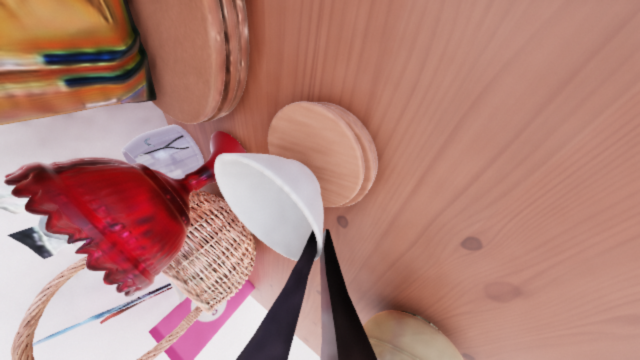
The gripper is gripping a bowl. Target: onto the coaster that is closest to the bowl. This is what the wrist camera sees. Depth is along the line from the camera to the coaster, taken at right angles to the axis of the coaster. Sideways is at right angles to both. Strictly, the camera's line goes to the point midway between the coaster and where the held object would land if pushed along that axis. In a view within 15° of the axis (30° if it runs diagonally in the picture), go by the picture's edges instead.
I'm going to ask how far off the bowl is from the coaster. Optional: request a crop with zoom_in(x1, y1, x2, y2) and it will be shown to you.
zoom_in(180, 40, 420, 280)
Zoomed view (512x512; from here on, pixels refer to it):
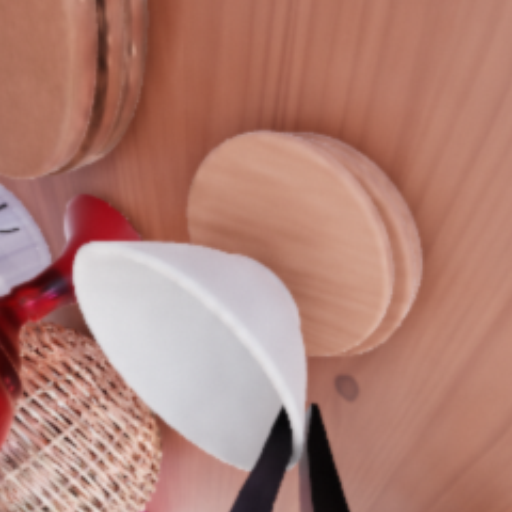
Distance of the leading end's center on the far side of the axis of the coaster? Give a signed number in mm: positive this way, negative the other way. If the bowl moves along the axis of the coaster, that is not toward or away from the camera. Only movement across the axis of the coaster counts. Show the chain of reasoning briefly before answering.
Leading end at (253, 302), coaster at (274, 260)
Gap along the axis ≈ 13.5 mm
Pushed straight on, it lands at (274, 284)
Its miss has a component of 15.2 px farther from the camera
Scale that way ≈ 1.82 px/mm
Offset = 15.2 / 1.82 = 8.4 mm
Answer: 8.4
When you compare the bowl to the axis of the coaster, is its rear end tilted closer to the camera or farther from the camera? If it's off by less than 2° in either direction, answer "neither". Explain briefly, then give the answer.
If it were straight, the bowl would be seen about 52° from end-on
It's seen about 55° from end-on
Its rear end leans 55 - 52 = 3° farther from the camera, so its leading end points closer to the camera
Answer: farther
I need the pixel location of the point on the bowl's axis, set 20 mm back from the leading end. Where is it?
(216, 336)
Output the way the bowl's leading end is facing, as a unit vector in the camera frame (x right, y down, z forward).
[0.53, -0.56, 0.64]
